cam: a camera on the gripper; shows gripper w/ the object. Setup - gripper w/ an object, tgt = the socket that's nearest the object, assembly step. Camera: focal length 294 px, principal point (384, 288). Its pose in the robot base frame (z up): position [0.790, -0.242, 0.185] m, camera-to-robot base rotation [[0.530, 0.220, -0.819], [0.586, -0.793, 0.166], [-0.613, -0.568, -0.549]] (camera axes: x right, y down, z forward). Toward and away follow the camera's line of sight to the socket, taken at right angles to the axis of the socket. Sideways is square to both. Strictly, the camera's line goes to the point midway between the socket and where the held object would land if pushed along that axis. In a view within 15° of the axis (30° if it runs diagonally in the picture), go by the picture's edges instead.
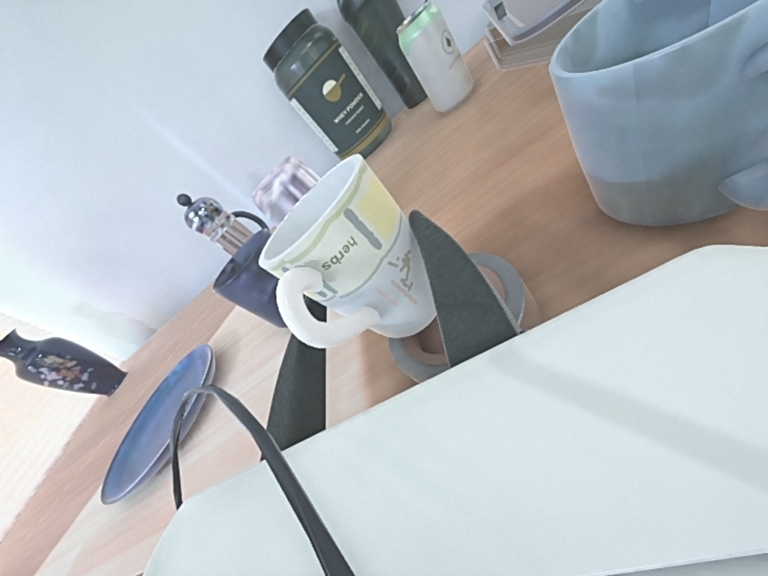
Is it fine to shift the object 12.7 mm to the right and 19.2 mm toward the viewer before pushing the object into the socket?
Not yet. Tilt the object's tail end 2 degrees toward the viewer, pivoting on its leading end. Then make that move, and slide it straight in.
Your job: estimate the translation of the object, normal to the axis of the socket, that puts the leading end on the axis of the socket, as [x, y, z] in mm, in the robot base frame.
[21.9, 7.0, 0.0]
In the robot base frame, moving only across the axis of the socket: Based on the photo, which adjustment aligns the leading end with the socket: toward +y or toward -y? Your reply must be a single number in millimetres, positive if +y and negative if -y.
7.0
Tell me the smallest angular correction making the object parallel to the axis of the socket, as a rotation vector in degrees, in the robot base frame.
[0, 3, 0]
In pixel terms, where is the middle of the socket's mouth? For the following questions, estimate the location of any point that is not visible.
(446, 310)
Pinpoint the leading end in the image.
(413, 305)
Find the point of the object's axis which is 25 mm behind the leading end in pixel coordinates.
(388, 283)
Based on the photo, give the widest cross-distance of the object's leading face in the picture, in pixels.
74 px
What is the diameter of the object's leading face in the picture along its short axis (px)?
45 px
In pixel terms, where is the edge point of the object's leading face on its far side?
(399, 290)
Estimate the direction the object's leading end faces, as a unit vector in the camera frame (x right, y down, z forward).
[0.64, 0.57, 0.51]
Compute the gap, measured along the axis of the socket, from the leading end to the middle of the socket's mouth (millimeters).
4.4 mm
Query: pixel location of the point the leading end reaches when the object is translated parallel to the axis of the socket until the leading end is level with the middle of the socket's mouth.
(416, 309)
